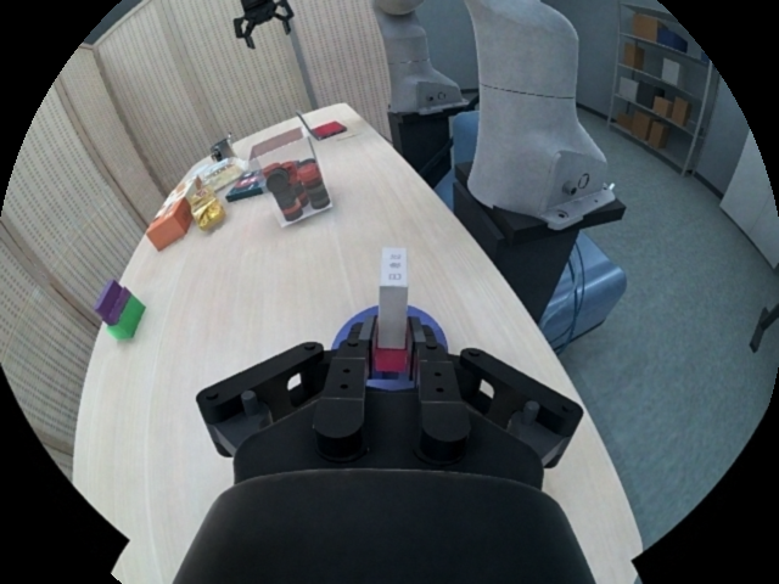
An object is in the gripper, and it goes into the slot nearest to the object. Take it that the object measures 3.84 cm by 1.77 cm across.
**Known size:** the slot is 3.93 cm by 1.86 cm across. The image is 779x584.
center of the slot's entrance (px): (386, 352)
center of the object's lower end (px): (391, 347)
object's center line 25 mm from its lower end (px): (392, 321)
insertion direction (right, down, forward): [0.16, 0.61, 0.77]
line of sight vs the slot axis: 27 degrees
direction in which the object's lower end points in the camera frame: [-0.02, 0.76, 0.65]
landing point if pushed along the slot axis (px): (392, 352)

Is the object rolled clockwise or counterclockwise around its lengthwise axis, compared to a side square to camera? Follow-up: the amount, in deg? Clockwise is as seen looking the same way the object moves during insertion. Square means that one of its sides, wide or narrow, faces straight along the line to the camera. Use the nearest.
0 degrees

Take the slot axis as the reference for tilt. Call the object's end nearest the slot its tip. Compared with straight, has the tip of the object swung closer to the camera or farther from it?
closer

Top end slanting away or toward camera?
away

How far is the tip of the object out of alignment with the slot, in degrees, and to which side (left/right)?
13 degrees, left

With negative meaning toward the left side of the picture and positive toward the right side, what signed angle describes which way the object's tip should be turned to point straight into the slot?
+13°

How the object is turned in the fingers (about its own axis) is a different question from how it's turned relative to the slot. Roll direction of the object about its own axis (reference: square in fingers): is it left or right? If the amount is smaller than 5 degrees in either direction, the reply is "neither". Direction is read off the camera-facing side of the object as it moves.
neither
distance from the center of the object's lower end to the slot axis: 4 mm
